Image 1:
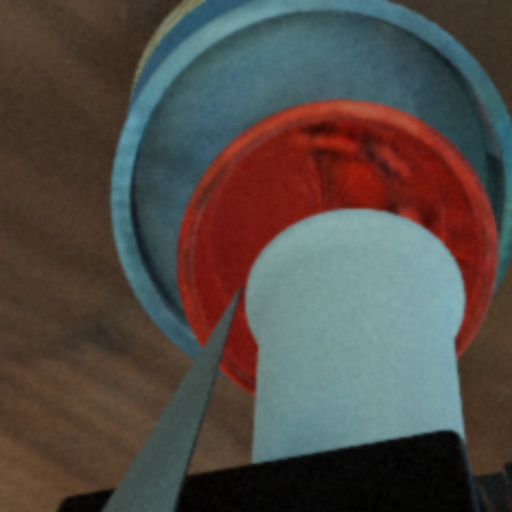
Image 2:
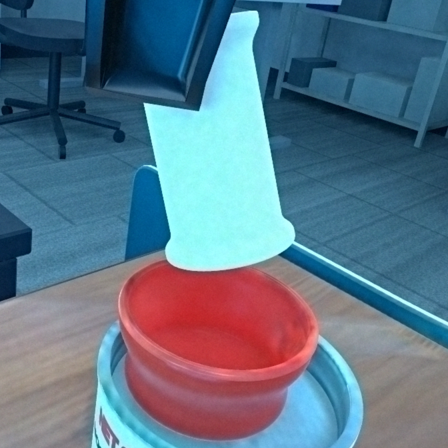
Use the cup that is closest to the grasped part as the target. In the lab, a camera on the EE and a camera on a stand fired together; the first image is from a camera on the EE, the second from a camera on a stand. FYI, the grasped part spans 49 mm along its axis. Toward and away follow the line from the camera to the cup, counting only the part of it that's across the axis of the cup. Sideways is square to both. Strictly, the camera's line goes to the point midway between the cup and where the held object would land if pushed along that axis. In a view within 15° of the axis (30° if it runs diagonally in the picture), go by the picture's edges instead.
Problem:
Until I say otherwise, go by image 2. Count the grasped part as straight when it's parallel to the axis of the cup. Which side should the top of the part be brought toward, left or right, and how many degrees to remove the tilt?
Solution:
Right, 21°
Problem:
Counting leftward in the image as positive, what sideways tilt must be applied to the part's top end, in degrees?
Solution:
-21°
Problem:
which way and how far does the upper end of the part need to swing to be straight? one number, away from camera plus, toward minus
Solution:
-7°
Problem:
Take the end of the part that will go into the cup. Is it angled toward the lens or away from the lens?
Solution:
Toward the lens
